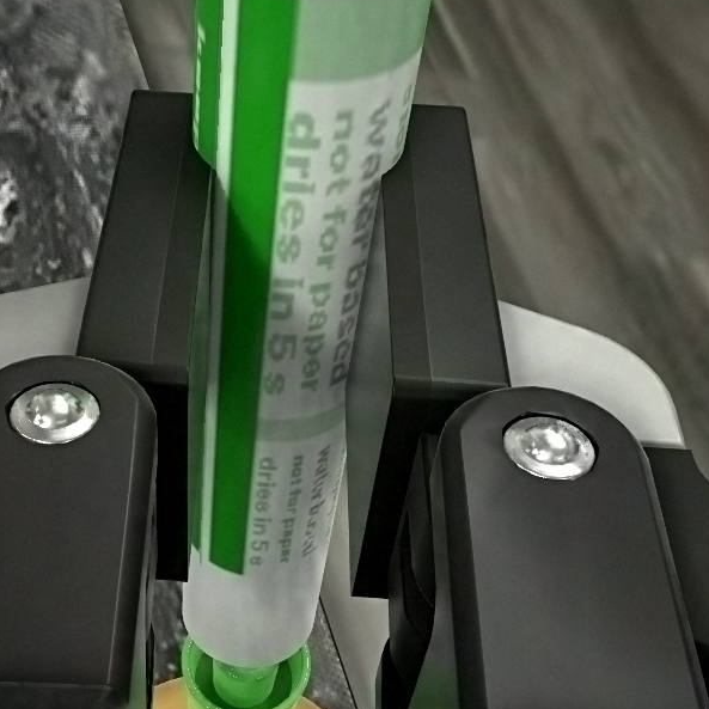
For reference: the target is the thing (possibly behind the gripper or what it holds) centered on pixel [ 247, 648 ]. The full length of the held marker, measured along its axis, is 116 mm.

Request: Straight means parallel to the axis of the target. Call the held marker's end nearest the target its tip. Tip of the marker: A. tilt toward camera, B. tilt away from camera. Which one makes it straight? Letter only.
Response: B

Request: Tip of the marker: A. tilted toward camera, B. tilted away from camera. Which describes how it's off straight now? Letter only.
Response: A
